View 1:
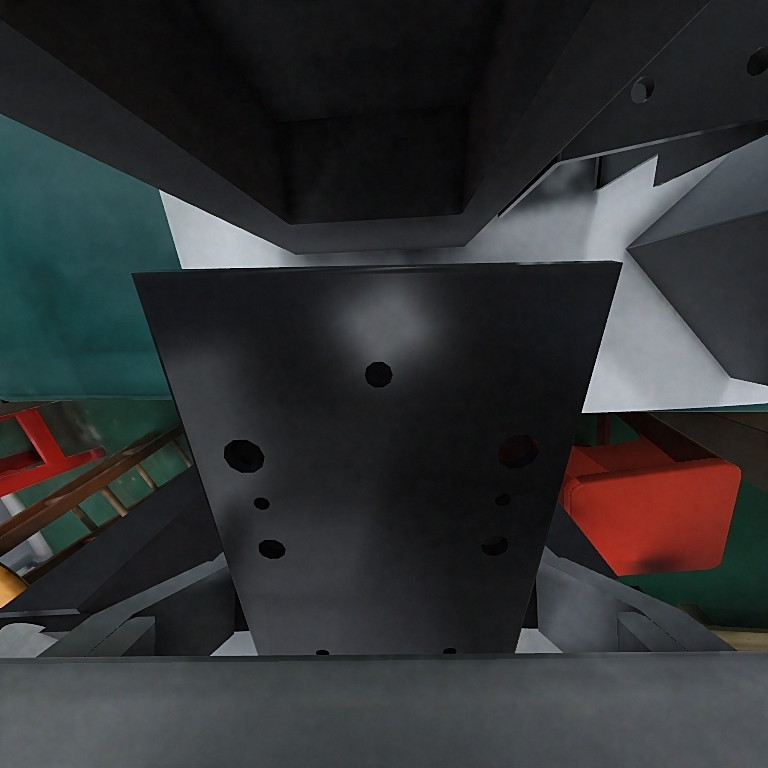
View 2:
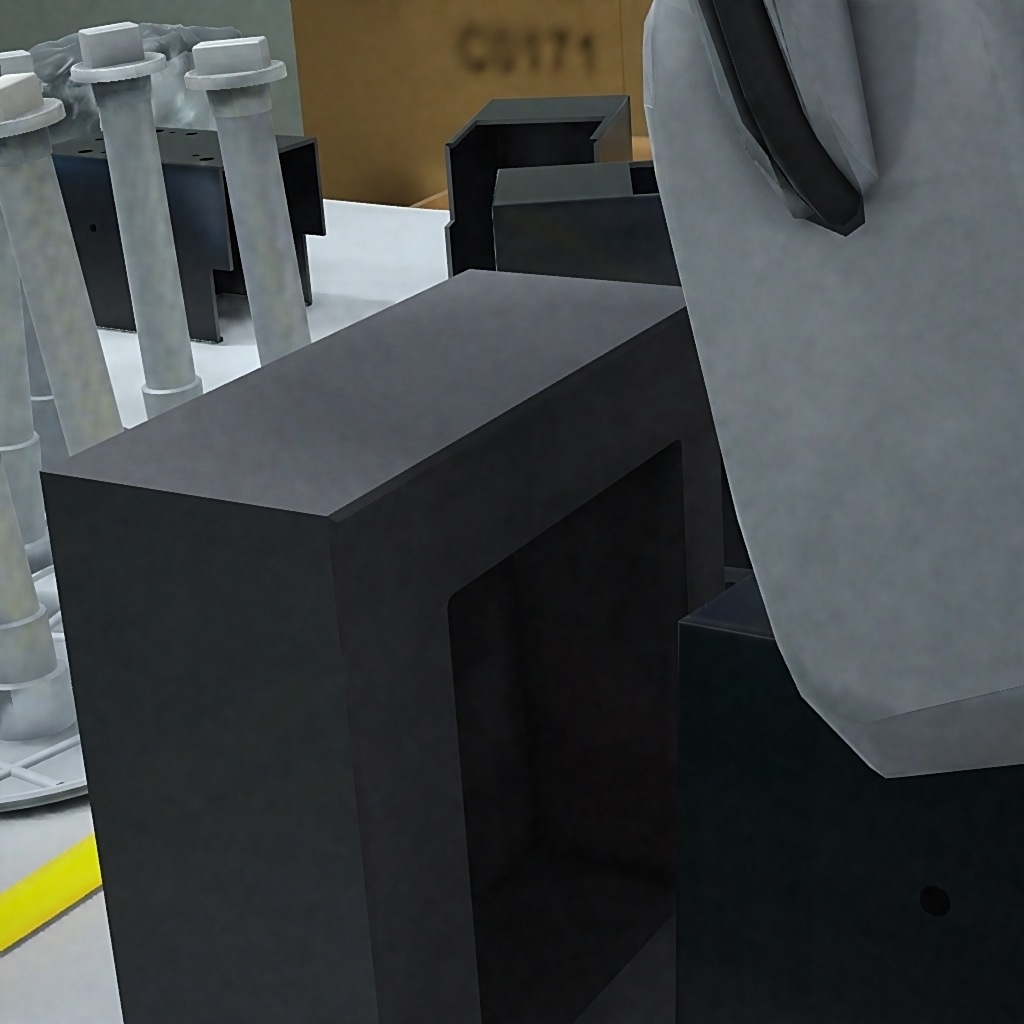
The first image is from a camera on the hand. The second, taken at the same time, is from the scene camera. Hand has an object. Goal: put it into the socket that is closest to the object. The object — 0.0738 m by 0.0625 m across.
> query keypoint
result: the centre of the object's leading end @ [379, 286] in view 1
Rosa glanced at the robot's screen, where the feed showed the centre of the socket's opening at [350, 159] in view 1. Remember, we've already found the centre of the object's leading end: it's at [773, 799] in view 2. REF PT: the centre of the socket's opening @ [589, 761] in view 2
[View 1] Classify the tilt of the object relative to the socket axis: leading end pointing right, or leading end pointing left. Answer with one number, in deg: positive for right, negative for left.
0
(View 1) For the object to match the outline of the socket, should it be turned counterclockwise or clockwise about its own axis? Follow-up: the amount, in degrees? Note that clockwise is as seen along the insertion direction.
5 degrees counterclockwise
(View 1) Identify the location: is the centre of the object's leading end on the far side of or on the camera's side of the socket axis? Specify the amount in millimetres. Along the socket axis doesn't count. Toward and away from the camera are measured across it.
2.4 mm to the far side
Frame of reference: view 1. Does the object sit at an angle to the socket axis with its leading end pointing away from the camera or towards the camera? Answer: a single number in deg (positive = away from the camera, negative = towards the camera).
0
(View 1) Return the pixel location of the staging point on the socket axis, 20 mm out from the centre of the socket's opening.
[356, 258]
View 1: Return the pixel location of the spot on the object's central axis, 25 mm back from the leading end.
[381, 374]
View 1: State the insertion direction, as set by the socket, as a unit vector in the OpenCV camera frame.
[-0.03, -0.95, -0.31]
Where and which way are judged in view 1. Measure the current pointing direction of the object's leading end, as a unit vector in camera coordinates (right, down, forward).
[-0.02, -0.95, -0.32]
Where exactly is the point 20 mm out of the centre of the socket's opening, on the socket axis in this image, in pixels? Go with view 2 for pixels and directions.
[714, 787]
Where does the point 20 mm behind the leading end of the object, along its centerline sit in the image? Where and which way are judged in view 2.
[908, 829]
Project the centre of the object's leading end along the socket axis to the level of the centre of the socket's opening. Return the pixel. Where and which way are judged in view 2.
[608, 764]
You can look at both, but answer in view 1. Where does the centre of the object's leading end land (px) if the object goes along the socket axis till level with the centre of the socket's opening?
[376, 165]
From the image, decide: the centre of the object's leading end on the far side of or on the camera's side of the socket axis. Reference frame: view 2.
Far side
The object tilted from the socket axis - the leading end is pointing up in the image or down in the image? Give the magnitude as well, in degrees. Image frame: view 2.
1 degree up
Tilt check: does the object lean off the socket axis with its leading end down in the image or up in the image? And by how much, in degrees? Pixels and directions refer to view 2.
1 degree up
